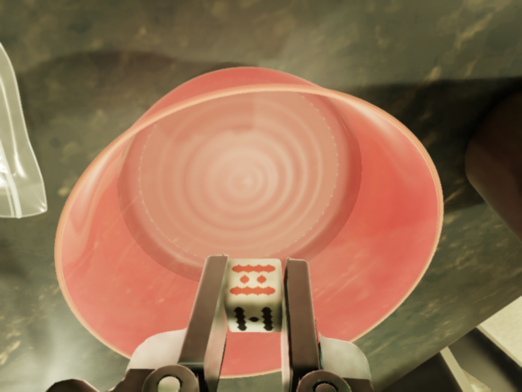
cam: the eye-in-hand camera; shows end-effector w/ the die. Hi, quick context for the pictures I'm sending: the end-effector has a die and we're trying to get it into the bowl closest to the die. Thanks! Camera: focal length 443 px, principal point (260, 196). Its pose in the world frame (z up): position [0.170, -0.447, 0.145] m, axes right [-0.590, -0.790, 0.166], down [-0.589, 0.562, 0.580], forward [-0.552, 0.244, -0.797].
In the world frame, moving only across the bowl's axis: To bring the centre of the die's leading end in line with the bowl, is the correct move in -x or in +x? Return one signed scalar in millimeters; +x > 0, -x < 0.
-1.2
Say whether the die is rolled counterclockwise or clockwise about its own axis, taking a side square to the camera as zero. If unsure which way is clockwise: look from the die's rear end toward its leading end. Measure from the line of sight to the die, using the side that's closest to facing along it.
counterclockwise
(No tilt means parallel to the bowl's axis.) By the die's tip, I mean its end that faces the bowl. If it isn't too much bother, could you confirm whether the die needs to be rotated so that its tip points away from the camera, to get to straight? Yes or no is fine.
Yes
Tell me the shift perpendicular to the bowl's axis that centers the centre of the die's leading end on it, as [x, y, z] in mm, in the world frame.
[-1.2, -1.3, 0.0]
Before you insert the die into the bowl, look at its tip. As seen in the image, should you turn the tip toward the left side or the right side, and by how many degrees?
The left side, 12.9 degrees
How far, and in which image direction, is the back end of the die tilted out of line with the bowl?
12.9° to the left
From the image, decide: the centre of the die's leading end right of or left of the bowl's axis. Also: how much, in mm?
left, 1.7 mm
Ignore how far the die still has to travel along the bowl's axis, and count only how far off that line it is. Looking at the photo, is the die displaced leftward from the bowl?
Yes
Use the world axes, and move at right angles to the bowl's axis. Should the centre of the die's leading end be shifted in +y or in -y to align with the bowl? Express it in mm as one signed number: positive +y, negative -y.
-1.3
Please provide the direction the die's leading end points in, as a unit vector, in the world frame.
[-0.01, -0.25, -0.97]
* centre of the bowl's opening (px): (260, 266)
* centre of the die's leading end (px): (256, 273)
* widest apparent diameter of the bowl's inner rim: 384 px
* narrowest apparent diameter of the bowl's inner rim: 277 px
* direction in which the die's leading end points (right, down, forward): [0.04, -0.69, 0.72]
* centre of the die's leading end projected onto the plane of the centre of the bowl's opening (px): (254, 266)
